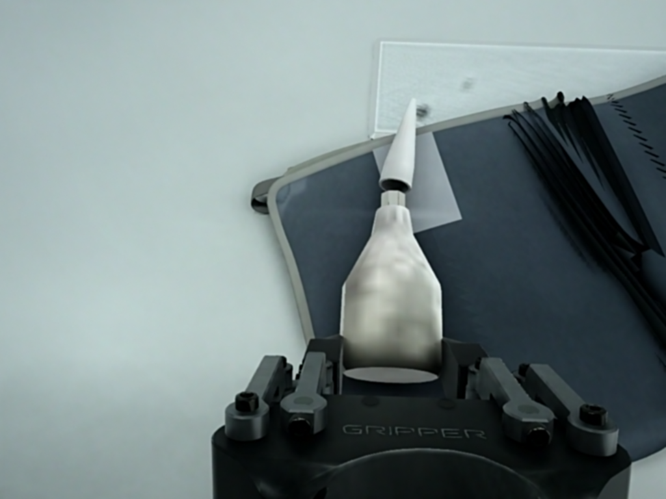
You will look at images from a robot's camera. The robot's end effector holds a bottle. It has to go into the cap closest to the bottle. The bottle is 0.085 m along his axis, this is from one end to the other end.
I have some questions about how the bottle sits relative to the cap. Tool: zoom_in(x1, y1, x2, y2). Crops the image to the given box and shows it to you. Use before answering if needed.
zoom_in(330, 150, 460, 280)
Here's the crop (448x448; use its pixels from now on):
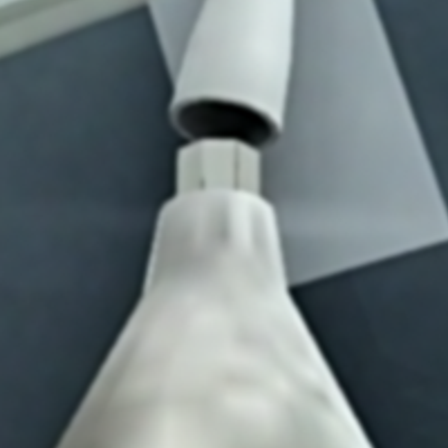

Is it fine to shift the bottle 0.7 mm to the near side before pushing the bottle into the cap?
No. Swing the bottle's tail end 10 degrees left and 2 degrees to the far side, pivoting on its leading end. Then make that move, and push it straight in.
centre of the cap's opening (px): (223, 124)
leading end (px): (217, 158)
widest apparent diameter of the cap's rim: 95 px
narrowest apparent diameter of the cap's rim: 45 px
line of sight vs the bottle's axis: 61 degrees
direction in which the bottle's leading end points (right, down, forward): [0.06, -0.92, 0.38]
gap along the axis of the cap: 5.0 mm
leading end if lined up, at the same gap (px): (217, 156)
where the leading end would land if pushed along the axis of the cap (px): (224, 127)
